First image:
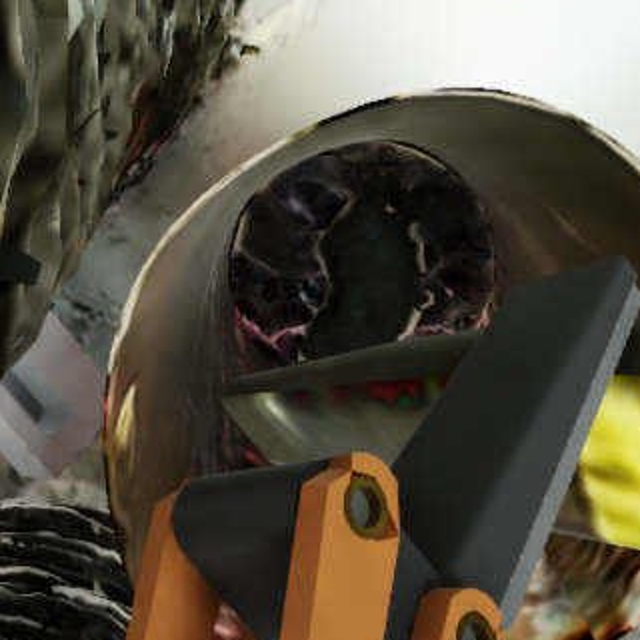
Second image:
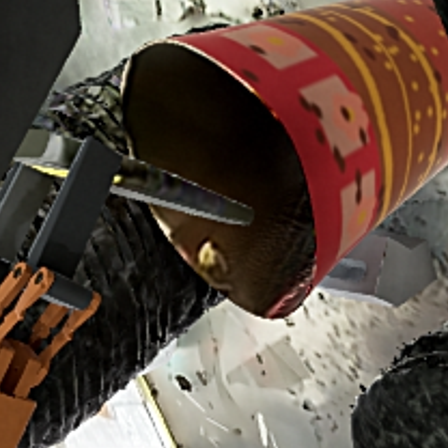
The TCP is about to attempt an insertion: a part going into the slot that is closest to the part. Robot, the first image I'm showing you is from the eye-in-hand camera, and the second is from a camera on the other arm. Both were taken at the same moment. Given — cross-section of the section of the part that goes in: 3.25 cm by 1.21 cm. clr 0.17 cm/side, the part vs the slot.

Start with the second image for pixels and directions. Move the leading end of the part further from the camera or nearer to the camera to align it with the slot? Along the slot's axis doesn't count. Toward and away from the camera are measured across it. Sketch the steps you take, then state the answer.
The second image: leading end at (238, 215), slot at (344, 269)
The first image: leading end at (257, 420), slot at (34, 393)
Let g be the gap along the axis, d the offset away from the second image's camera, and s the offset downward in the second image
s ≈ -0.8 mm
In the second image it looks 72.5 mm out along the axis: 0.61 g + 0.79 d = 72.5
In the first image it looks 60.4 mm out along the axis: 0.4 g - 0.41 d - 0.82 s = 60.4
Solving: g = 135.9 mm, d = -13.1 mm
Answer: further

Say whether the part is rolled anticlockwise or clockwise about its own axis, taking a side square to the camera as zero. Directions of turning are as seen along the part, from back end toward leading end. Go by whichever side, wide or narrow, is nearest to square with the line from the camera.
anticlockwise

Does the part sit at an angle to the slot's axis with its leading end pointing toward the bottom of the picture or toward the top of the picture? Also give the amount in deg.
5 degrees up

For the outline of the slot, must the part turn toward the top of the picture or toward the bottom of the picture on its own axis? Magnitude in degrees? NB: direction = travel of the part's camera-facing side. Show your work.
Across its leading end, its midline runs from (236, 223) to (240, 207)
Matched to the slot, that would run from (236, 223) to (240, 207)
So it's rolled about 0°
Answer: 0 degrees

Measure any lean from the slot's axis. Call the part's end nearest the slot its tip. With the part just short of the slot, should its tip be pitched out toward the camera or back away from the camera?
Back away from the camera
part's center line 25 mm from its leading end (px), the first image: (308, 422)
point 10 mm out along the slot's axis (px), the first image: (45, 392)
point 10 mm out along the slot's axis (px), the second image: (337, 265)
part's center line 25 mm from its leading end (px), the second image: (208, 205)
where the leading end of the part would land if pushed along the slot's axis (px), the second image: (357, 274)
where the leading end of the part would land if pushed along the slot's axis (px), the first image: (50, 420)

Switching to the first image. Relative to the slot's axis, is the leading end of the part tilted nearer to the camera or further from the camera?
further

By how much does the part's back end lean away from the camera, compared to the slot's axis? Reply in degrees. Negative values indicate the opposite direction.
-6
